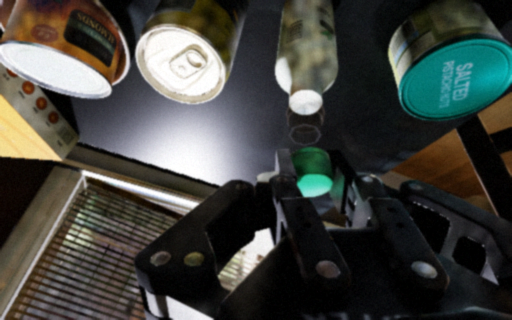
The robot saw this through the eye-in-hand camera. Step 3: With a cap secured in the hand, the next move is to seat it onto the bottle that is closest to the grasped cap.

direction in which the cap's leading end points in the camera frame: [0.00, -0.78, 0.62]
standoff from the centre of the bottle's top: 20 mm
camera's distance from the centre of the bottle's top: 18.5 cm
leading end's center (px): (307, 160)
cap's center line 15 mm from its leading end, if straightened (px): (307, 182)
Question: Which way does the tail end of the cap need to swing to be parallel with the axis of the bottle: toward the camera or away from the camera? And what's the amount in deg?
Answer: away, 1 deg
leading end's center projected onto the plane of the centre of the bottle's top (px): (307, 135)
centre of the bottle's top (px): (304, 135)
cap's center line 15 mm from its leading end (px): (310, 182)
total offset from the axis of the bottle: 2 mm
